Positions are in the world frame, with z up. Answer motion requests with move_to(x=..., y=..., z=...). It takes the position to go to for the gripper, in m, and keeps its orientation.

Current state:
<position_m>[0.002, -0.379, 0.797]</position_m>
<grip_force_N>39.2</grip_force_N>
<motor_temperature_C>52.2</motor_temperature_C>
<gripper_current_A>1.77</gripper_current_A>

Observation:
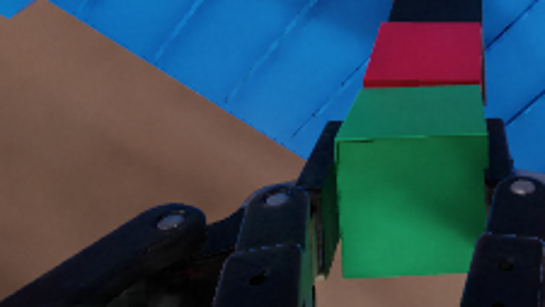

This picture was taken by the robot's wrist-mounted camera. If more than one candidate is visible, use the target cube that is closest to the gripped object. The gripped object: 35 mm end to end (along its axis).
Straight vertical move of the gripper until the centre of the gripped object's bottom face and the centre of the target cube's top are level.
move_to(x=0.002, y=-0.379, z=0.790)
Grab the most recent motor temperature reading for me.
52.2 C
